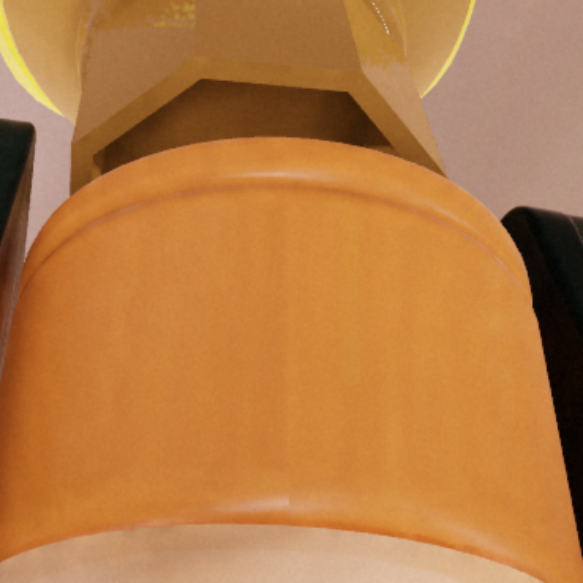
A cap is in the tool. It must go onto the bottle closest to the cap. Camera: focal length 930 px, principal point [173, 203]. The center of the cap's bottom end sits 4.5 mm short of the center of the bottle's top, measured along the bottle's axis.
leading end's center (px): [268, 298]
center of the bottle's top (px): [250, 224]
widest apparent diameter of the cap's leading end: 499 px
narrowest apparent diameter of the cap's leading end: 290 px
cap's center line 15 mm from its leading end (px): [267, 529]
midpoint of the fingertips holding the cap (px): [248, 272]
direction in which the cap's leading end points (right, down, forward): [0.07, -0.76, 0.65]
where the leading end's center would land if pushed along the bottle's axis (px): [264, 252]
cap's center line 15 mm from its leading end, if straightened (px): [283, 499]
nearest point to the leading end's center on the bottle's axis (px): [253, 269]

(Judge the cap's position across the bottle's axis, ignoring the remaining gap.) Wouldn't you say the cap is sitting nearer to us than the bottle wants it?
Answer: No

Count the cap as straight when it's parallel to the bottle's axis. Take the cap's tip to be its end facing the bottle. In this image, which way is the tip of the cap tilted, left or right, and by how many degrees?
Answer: Right, 4 degrees

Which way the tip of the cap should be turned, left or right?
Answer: It should be turned to the left.

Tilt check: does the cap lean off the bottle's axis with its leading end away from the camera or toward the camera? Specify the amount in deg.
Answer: toward, 12°

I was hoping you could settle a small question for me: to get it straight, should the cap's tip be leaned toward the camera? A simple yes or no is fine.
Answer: No
